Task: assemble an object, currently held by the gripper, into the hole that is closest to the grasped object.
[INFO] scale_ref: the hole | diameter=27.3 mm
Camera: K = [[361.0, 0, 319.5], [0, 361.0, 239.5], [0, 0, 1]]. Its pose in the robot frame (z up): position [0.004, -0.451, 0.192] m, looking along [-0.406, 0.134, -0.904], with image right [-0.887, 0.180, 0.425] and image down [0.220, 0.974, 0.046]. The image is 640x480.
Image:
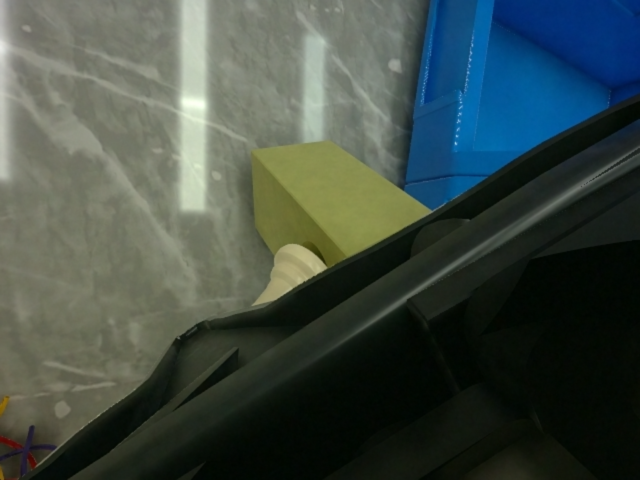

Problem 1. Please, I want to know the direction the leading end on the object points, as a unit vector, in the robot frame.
[-0.90, -0.36, -0.23]
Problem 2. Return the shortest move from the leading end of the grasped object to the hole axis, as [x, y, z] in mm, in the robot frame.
[0.0, 4.8, -11.3]
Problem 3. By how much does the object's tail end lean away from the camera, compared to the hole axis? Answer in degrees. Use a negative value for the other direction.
-8
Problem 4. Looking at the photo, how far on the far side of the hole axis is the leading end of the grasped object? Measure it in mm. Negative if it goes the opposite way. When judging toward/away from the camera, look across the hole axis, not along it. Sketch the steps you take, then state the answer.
Leading end at (309, 272), hole at (314, 277)
Gap along the axis ≈ 6.4 mm
Pushed straight in, it lands at (326, 268)
Its miss has a component of 13.1 px toward the camera
Scale that way ≈ 1.08 px/mm
Offset = 13.1 / 1.08 = 12.1 mm
Answer: -12.1
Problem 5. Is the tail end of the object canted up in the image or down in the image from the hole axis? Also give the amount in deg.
Down, 24 degrees
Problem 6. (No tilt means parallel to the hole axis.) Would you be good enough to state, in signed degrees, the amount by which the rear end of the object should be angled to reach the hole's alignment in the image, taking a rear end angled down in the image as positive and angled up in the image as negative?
-24°
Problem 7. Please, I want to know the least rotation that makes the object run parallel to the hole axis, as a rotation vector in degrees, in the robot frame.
[0, 13, -21]
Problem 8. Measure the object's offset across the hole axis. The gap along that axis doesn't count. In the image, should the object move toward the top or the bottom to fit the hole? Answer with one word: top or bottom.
bottom
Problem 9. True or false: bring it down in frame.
True
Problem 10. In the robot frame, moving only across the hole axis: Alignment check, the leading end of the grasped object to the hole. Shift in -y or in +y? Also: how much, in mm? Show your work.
Move down in the image ≈ 1.9 mm, along [0.00, 0.97, 0.24]
Move away from the camera ≈ 12.1 mm, along [0.00, 0.24, -0.97]
y: 1.9 × 0.97 + 12.1 × 0.24 = 4.7 mm
Answer: +y, 4.7 mm
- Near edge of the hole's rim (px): (329, 273)
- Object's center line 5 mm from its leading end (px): (299, 282)
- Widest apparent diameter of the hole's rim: 74 px
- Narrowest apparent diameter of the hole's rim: 27 px
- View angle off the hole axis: 68 degrees
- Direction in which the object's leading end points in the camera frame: [0.64, -0.56, 0.52]
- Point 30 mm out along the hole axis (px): (235, 300)
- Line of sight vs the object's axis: 63 degrees
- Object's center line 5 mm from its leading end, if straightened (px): (295, 276)
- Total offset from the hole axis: 12.3 mm
